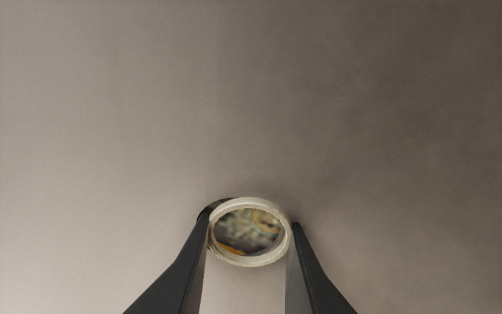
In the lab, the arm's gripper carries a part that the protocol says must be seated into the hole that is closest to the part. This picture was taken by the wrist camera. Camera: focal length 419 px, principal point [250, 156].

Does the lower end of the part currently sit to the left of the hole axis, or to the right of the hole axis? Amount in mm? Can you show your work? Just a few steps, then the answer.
Leading end at [249, 230], hole at [238, 229]
Gap along the axis ≈ 1.7 mm
Pushed straight in, it lands at [249, 226]
Its miss has a component of 11.1 px right
Scale that way ≈ 2.8 px/mm
Offset = 11.1 / 2.8 = 4.0 mm
=> 4.0 mm right
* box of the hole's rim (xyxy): [195, 197, 281, 259]
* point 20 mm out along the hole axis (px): [234, 274]
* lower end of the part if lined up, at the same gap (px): [237, 233]
